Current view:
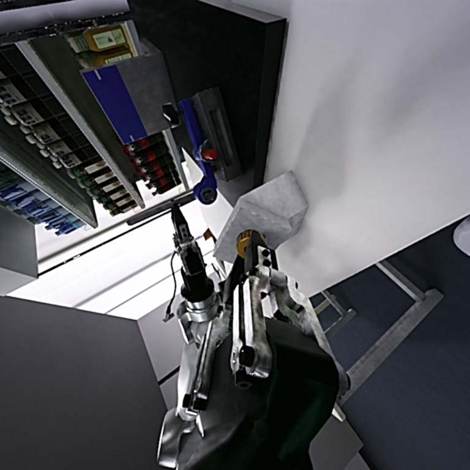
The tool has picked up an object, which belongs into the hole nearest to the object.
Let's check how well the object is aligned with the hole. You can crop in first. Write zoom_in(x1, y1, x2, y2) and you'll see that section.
zoom_in(190, 170, 290, 270)
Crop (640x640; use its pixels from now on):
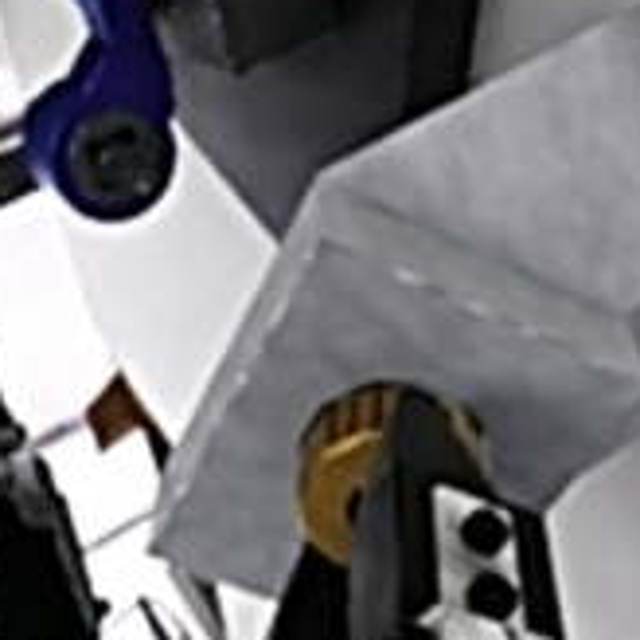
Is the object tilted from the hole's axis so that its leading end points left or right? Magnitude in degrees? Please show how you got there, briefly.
Leading end at [392, 462]
10 mm back along its center line: [392, 503]
If it were straight, that would be at [396, 503]
The difference has a component of 4.0 px left
At about 6.72 px/mm, that's 4.0 / 6.72 = 0.6 mm
Its back end leans asin(0.6 / 10) = 3° that way, so its leading end points right
=> Right, 3°
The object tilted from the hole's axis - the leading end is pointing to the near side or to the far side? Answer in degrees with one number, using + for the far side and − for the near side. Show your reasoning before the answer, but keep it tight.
If it were straight, the object would be seen about 38° from end-on
It's seen about 37° from end-on
Its back end leans 38 - 37 = 1° to the near side, so its leading end points to the far side
=> 1
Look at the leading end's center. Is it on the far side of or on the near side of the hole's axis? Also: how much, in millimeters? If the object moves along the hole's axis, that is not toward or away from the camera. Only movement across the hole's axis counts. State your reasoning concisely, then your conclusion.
Leading end at [392, 462], hole at [392, 459]
Gap along the axis ≈ 18.4 mm
Pushed straight in, it lands at [387, 394]
Its miss has a component of 64.9 px to the near side
Scale that way ≈ 4.67 px/mm
Offset = 64.9 / 4.67 = 13.9 mm
=> Near side, 13.9 mm
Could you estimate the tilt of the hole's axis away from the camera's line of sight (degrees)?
38°
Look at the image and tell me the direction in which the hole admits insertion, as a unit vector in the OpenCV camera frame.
[0.02, -0.59, 0.81]
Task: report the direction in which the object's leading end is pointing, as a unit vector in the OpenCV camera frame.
[0.08, -0.58, 0.81]
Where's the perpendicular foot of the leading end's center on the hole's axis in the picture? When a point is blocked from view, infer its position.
[398, 529]
